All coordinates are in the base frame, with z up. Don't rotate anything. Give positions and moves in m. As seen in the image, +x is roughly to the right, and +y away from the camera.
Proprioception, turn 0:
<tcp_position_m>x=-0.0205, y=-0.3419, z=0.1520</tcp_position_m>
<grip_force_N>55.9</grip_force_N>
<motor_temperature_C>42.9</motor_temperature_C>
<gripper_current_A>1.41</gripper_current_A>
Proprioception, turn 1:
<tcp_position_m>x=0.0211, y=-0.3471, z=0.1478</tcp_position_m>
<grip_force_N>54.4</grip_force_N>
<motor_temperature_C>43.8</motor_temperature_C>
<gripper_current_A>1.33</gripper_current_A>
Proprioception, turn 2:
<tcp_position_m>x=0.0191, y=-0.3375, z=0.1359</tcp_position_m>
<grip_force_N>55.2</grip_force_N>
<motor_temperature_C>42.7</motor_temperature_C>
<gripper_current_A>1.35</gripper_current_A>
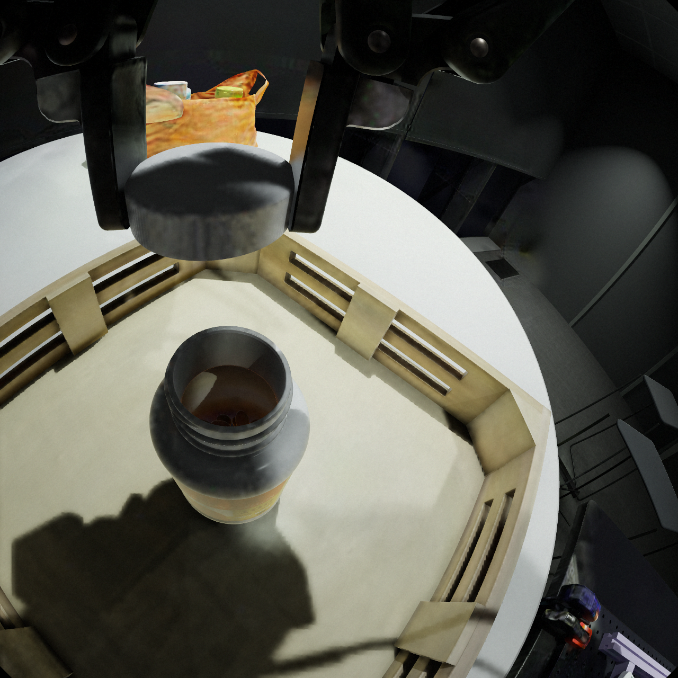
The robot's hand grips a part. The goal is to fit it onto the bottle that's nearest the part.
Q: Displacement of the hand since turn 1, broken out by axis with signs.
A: x=-0.0020, y=0.0096, z=-0.0119

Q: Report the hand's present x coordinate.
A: 0.0191

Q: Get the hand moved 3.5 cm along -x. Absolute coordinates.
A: x=-0.0159, y=-0.3375, z=0.1359
